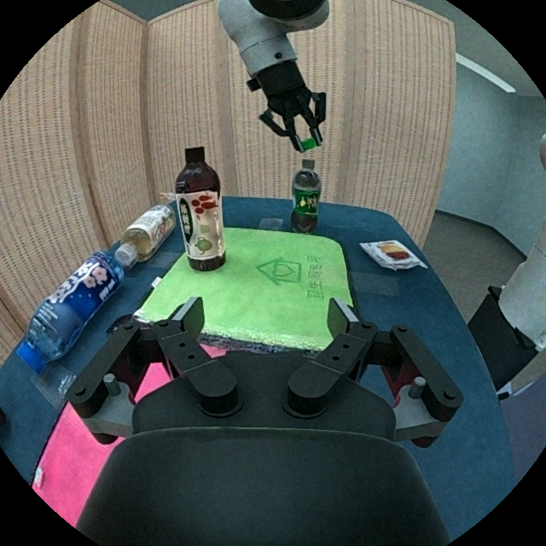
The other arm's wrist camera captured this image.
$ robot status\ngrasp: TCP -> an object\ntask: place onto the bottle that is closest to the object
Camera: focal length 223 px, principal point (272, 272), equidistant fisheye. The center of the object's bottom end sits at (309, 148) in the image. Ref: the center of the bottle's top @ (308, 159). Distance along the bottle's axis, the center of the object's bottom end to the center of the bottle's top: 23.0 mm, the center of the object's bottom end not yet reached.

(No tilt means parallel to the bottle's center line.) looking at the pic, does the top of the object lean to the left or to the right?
left

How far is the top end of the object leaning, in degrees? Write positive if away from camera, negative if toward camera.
-6°

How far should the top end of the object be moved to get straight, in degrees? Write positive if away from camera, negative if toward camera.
+6°

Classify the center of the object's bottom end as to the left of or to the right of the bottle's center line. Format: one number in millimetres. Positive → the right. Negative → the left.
0.4

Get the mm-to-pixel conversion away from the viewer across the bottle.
0.1

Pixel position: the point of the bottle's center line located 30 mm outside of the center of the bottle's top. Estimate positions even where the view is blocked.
(309, 144)

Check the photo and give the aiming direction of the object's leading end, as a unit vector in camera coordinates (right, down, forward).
[0.42, 0.71, 0.56]

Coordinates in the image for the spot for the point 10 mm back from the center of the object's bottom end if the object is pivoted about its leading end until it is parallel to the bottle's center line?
(309, 143)

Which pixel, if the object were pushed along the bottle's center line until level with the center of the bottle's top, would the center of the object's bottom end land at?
(308, 159)
